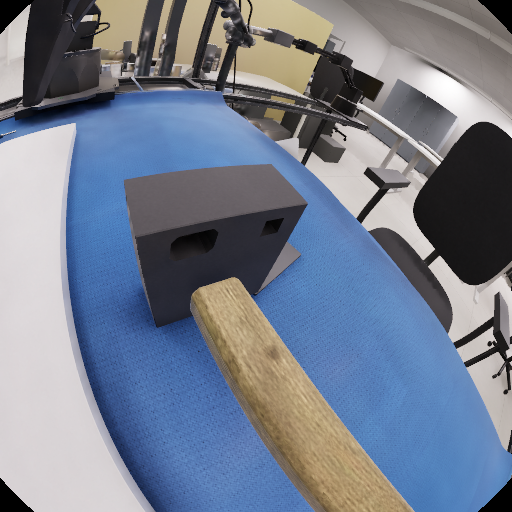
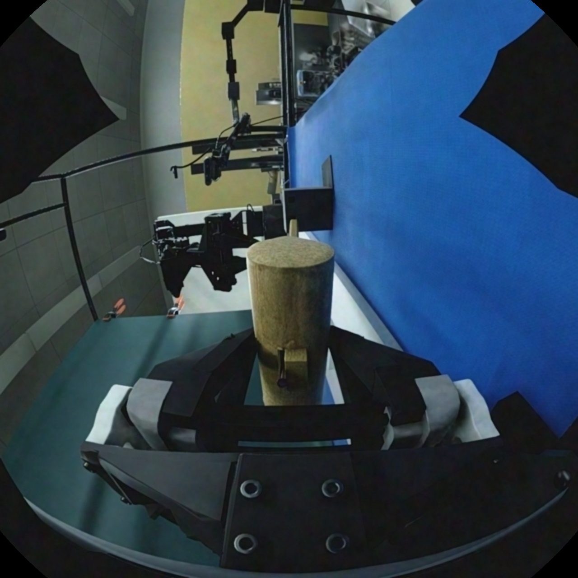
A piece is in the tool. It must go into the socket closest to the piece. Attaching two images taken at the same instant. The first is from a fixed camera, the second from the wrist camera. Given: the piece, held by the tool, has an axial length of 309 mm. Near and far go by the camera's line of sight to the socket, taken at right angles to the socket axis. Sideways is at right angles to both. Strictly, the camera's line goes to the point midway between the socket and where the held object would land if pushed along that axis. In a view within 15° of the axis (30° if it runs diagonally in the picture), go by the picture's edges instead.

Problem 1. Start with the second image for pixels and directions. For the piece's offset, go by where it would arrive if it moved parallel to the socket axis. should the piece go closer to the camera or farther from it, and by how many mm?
closer to the camera, 0.8 mm
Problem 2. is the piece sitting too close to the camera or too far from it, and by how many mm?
too far from the camera, 0.8 mm
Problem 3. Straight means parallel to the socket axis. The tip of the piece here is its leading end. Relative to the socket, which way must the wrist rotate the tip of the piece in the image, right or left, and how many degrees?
Left, 7 degrees
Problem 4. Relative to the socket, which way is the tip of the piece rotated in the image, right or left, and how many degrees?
Right, 7 degrees
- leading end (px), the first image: (213, 292)
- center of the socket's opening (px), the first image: (193, 245)
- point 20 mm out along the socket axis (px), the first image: (216, 291)
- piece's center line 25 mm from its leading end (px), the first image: (253, 360)
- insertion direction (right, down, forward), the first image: [-0.48, -0.76, 0.44]
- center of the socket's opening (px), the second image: (292, 221)
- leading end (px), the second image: (294, 224)
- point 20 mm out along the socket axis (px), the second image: (294, 223)
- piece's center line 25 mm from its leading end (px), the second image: (294, 228)
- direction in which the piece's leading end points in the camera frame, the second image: [0.02, -0.48, 0.88]
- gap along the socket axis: 19.9 mm
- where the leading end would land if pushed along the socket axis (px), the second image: (292, 221)
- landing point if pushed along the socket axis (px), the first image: (191, 246)
